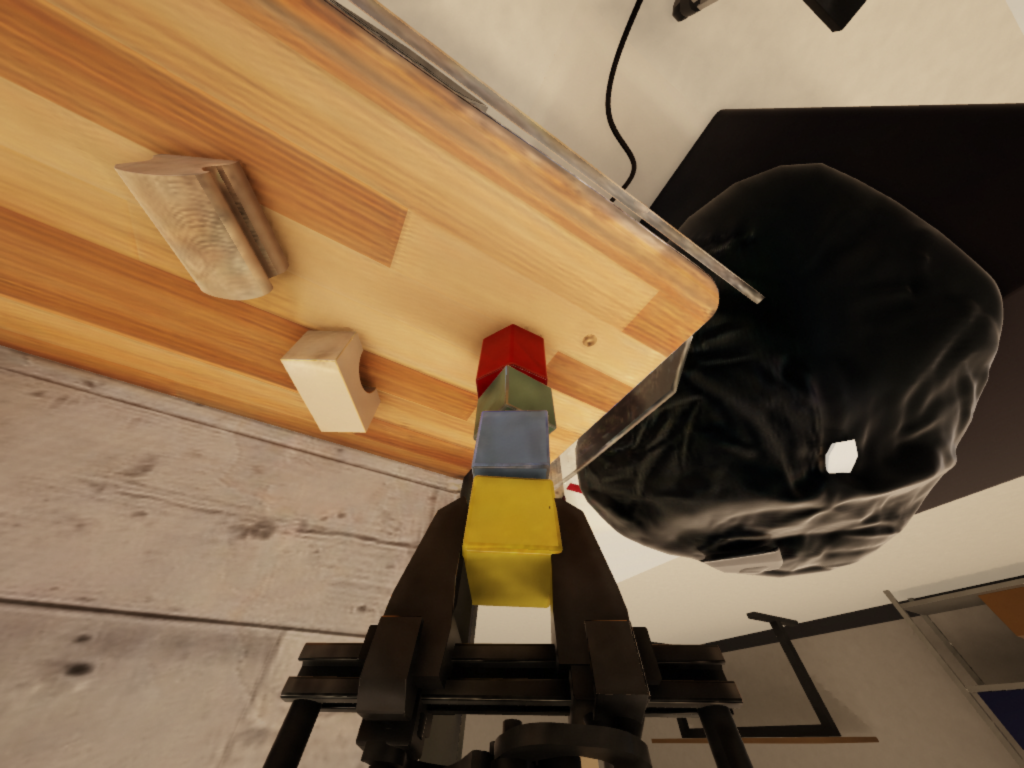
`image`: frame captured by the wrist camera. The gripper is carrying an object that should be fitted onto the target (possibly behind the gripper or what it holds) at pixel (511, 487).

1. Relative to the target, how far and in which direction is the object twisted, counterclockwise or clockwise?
It's twisted 5.3° clockwise.
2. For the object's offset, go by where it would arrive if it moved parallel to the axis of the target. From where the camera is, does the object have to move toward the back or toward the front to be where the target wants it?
front
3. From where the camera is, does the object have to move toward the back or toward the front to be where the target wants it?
front
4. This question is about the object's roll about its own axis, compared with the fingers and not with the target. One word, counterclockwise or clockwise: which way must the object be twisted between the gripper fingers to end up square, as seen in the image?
counterclockwise
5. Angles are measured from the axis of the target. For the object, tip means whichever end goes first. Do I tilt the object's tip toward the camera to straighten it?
Yes.
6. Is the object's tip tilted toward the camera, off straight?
No.
